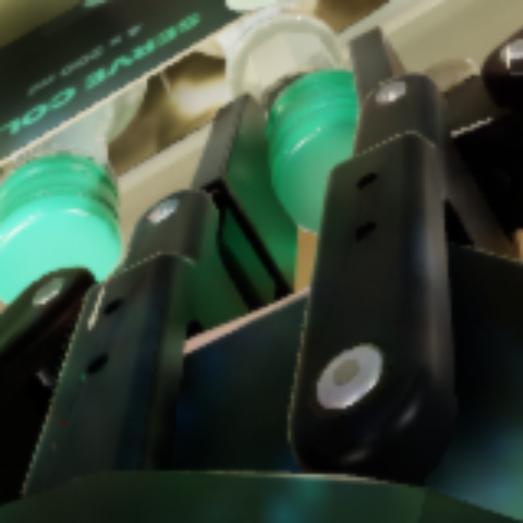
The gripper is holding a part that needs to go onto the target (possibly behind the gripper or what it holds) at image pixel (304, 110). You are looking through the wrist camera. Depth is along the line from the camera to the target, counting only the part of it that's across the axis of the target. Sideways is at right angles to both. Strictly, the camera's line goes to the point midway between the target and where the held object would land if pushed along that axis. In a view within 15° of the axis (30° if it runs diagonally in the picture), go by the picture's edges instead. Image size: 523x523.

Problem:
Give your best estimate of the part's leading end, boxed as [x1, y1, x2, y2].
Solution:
[265, 67, 394, 179]
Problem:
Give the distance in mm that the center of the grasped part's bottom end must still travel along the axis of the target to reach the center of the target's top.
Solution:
5 mm
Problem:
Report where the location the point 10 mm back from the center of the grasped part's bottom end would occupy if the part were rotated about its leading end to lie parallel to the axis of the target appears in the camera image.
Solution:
(346, 156)
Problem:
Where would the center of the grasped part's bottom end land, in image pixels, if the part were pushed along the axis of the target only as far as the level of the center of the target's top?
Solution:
(323, 109)
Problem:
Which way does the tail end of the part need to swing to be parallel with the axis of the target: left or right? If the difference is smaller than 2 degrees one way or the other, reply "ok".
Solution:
Right
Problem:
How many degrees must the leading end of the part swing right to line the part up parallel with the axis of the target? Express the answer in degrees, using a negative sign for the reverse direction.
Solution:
-9
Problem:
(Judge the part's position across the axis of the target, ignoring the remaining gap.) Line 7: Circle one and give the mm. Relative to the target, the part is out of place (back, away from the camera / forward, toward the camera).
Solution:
Back, away from the camera, 2 mm
